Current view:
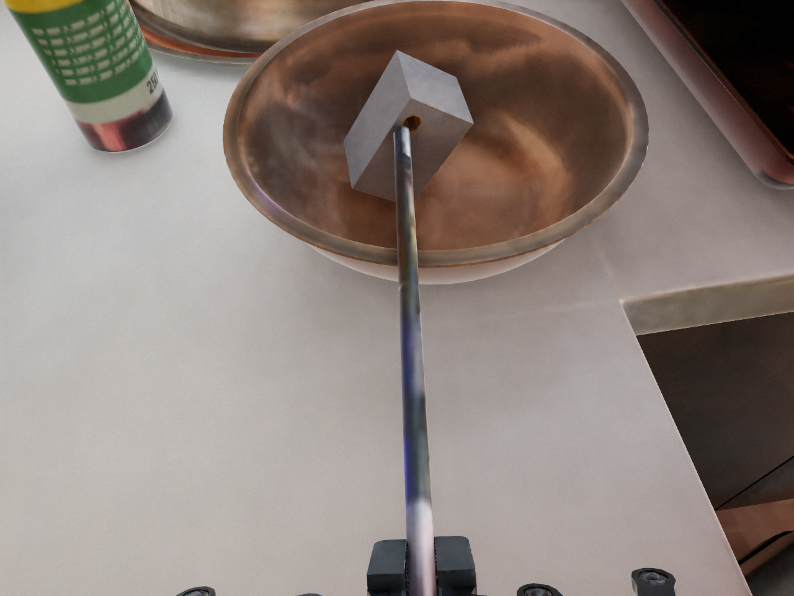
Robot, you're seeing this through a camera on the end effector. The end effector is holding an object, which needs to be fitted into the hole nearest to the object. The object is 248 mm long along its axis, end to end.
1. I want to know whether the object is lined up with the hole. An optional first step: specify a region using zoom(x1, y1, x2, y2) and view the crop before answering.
zoom(350, 80, 450, 180)
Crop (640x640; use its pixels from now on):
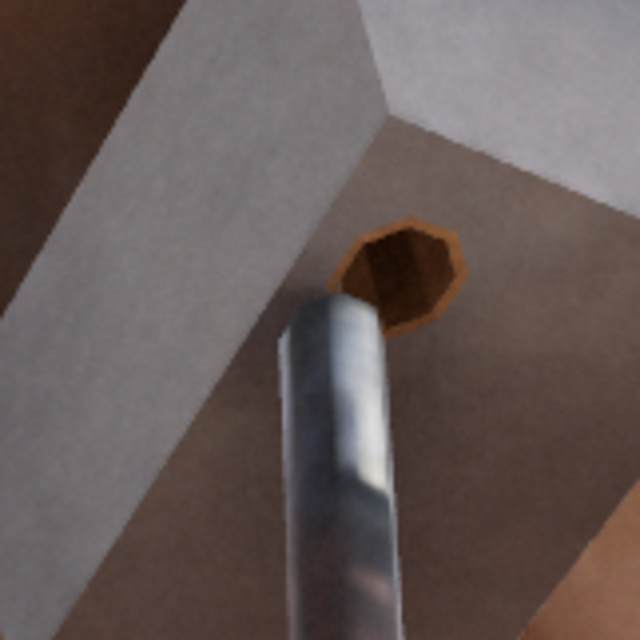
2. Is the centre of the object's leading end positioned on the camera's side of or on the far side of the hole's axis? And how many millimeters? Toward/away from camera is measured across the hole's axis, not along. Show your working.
Leading end at x=332, y=338, hole at x=397, y=279
Gap along the axis ≈ 1.5 mm
Pushed straight in, it lands at x=328, y=325
Its miss has a component of 25.0 px away from the camera
Scale that way ≈ 10.49 px/mm
Offset = 25.0 / 10.49 = 2.4 mm
=> 2.4 mm to the far side
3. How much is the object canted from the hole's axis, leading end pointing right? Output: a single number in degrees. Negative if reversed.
5
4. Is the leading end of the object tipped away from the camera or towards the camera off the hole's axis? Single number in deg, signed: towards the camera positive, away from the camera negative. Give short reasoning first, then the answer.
If it were straight, the object would be seen about 39° from end-on
It's seen about 26° from end-on
Its rear end leans 39 - 26 = 13° towards the camera, so its leading end points away from the camera
=> -13
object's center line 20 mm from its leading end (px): x=337, y=462
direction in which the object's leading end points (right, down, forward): [-0.01, -0.67, 0.74]
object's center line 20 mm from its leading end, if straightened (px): x=377, y=510
